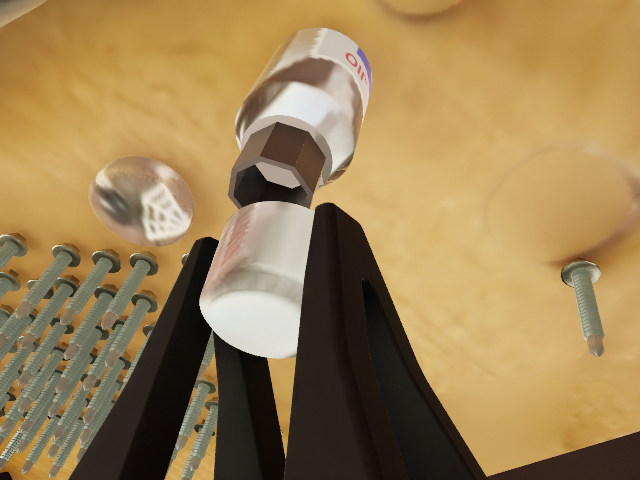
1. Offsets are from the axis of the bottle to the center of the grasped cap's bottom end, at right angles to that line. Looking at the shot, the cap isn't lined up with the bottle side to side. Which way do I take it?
Left
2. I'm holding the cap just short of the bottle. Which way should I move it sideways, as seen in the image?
Left.
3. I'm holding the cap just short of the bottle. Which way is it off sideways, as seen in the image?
Right.
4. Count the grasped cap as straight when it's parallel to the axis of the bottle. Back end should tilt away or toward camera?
toward
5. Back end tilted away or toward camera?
away
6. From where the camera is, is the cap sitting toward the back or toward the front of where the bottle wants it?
front
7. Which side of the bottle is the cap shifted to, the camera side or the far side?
The camera side, 4.5 mm.
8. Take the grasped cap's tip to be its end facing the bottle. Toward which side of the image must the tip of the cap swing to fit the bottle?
Right
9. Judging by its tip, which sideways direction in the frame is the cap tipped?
Left
